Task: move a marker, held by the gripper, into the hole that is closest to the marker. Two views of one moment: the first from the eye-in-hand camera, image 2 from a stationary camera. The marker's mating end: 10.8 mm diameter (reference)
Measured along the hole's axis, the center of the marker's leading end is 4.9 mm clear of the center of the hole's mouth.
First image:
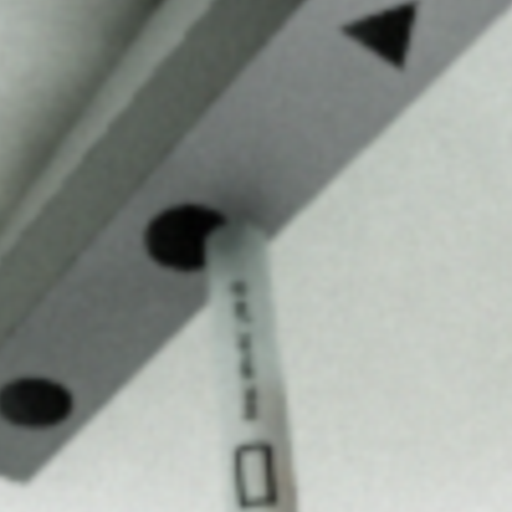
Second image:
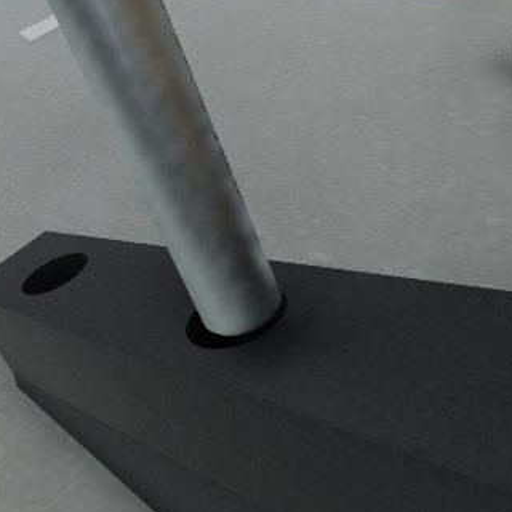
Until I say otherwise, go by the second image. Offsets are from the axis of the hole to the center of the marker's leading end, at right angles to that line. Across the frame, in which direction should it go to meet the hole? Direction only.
left
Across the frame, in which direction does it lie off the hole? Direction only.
right
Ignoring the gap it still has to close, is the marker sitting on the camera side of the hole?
Yes
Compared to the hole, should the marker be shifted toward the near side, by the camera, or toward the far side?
Toward the far side, 8.5 mm.
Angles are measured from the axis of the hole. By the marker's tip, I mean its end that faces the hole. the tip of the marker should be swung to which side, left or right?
left
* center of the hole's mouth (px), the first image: (188, 238)
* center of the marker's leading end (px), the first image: (235, 241)
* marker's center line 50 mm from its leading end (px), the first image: (259, 476)
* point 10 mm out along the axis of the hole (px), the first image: (191, 277)
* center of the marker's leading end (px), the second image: (244, 313)
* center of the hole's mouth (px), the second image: (235, 315)
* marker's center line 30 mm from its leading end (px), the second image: (151, 103)
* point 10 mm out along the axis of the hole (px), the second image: (212, 259)
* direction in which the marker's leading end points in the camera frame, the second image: [0.43, 0.78, 0.46]
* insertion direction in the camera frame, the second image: [0.39, 0.79, 0.48]
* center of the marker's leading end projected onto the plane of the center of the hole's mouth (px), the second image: (255, 342)
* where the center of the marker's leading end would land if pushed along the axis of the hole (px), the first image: (232, 222)
